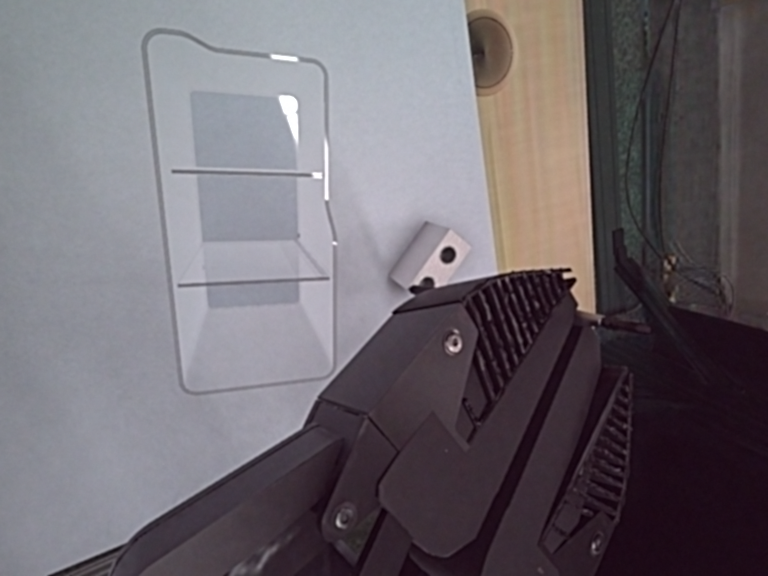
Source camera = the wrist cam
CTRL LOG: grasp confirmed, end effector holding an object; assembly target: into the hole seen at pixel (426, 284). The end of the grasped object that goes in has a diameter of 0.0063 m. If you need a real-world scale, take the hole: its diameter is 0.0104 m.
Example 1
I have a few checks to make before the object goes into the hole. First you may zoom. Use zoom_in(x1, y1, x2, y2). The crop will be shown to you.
zoom_in(370, 250, 470, 350)
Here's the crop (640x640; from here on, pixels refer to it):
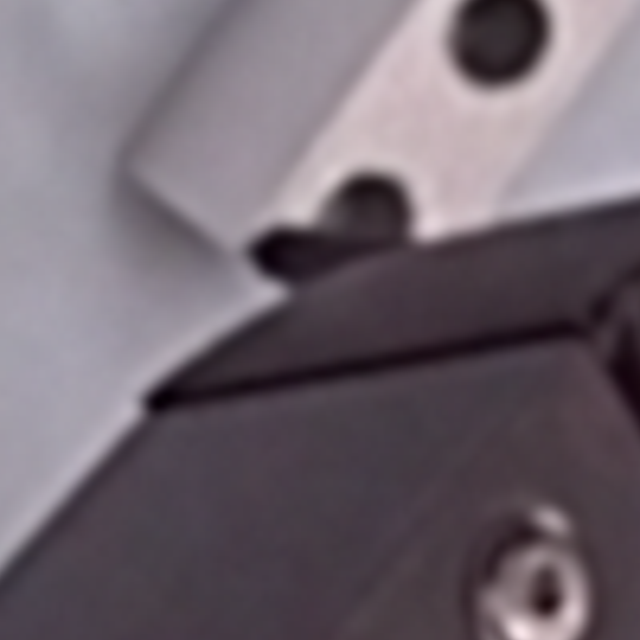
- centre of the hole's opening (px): (363, 223)
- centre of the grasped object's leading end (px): (266, 252)
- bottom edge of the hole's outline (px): (361, 276)
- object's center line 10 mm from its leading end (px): (312, 259)
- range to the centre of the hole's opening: 25.5 cm
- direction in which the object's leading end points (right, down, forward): [-0.34, -0.07, 0.94]
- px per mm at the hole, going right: 9.8
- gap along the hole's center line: 0.001 m
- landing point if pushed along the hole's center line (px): (264, 250)
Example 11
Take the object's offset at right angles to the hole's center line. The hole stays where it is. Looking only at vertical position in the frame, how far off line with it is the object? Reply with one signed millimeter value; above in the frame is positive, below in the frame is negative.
-2 mm
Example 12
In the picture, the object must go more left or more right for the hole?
More right
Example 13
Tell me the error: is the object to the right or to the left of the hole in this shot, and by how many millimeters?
To the left, 10 millimeters
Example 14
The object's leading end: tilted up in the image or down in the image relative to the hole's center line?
down
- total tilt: 12°
